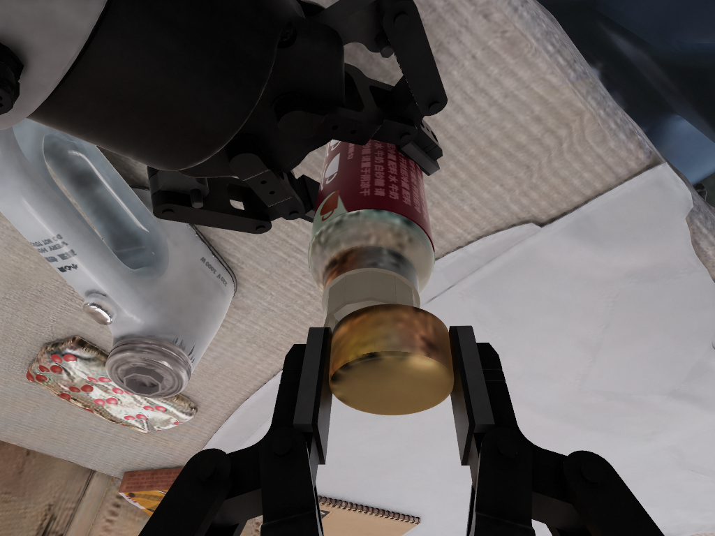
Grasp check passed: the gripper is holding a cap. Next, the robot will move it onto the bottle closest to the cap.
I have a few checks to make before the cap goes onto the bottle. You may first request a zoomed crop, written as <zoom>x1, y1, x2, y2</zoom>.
<zoom>320, 220, 570, 470</zoom>
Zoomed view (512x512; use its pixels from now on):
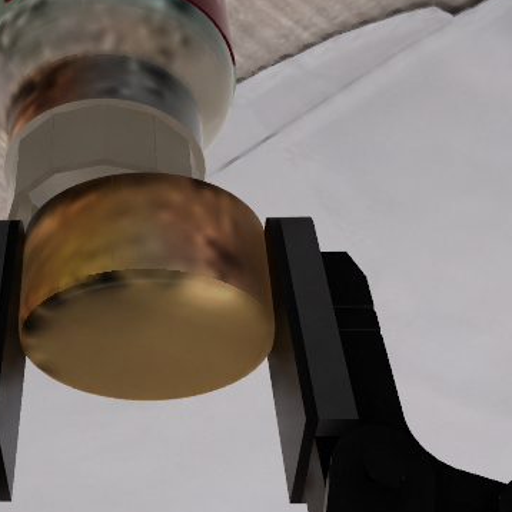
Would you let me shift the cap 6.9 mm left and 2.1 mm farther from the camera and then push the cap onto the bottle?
Not yet. Tilt the cap's rear end 5° closer to the camera, pivoting on its leading end. Then make that move, and slide it straight on.
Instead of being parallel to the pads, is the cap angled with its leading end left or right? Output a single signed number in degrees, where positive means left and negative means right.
0
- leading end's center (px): (143, 246)
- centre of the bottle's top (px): (103, 229)
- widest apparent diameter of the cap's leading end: 241 px
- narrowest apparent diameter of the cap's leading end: 138 px
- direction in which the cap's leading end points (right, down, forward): [0.03, -0.73, 0.69]
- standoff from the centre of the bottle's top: 5.7 mm
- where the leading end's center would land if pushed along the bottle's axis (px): (142, 220)
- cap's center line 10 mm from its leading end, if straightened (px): (146, 294)
